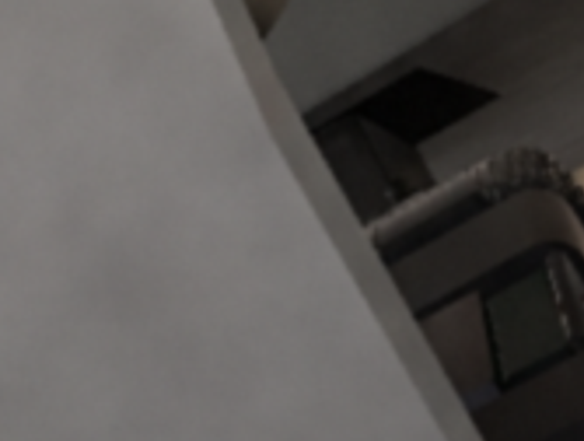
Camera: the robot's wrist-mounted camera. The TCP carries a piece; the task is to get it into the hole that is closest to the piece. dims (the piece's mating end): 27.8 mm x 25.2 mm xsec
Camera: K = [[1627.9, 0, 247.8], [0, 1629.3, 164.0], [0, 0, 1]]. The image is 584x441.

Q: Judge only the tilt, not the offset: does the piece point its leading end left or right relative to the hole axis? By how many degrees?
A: left, 0.4°
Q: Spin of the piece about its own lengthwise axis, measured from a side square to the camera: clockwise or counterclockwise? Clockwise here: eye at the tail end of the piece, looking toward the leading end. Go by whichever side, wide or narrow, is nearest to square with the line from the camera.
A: counterclockwise
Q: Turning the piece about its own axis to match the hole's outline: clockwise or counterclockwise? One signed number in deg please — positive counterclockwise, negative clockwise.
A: 7.7
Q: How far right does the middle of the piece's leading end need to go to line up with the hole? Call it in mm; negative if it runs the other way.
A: 9.9
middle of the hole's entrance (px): (370, 136)
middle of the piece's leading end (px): (298, 178)
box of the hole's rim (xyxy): [226, 66, 503, 194]
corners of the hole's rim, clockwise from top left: (226, 181), (417, 66), (503, 94), (331, 194)
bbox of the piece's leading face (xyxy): [167, 110, 417, 235]
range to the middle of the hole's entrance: 19.3 cm
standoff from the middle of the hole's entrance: 0.1 mm
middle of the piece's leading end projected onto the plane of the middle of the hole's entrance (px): (298, 177)
